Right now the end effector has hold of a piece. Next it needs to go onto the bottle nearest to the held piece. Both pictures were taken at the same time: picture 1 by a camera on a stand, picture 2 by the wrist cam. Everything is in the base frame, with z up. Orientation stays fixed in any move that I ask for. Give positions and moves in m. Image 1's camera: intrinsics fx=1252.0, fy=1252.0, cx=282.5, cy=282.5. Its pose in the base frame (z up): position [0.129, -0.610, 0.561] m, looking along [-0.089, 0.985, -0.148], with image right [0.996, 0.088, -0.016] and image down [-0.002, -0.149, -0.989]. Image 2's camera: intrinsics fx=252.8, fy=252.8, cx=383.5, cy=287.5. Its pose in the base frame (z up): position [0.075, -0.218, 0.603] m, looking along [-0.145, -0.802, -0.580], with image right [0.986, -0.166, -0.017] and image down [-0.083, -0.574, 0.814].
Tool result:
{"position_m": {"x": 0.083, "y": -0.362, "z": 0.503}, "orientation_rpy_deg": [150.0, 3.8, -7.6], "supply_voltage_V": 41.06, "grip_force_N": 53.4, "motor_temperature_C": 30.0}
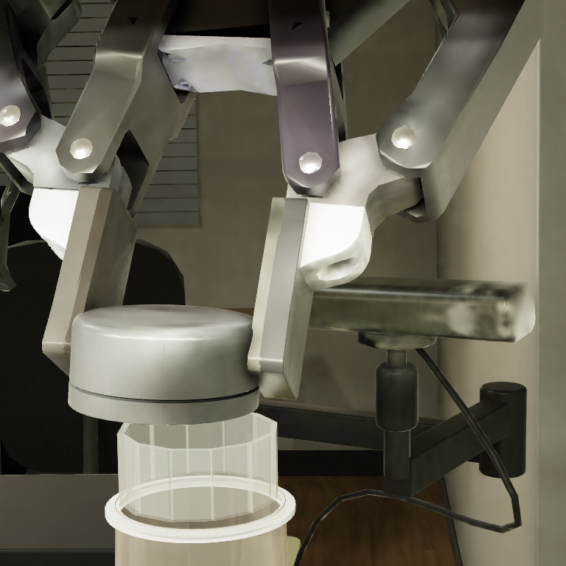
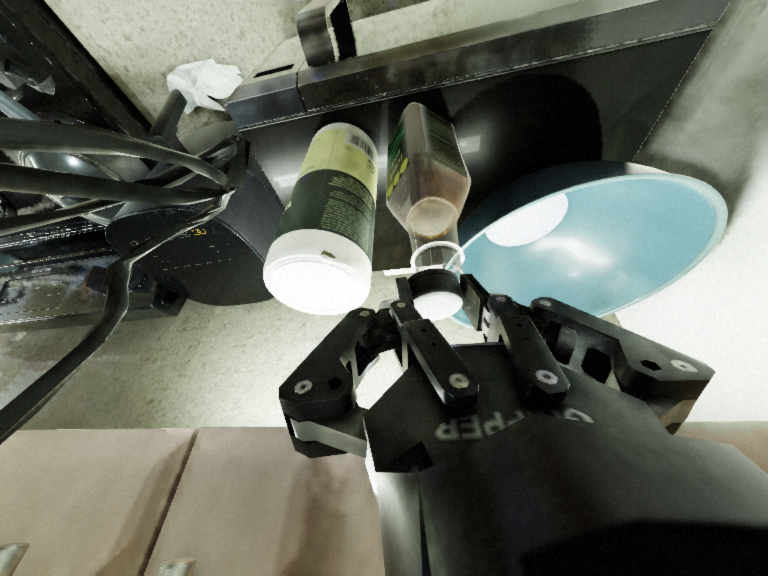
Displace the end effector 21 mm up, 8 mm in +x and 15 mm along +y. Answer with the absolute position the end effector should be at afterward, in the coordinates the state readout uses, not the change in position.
{"x": 0.091, "y": -0.347, "z": 0.524}
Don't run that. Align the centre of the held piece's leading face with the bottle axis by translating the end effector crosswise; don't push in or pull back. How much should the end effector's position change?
{"x": 0.007, "y": 0.001, "z": 0.000}
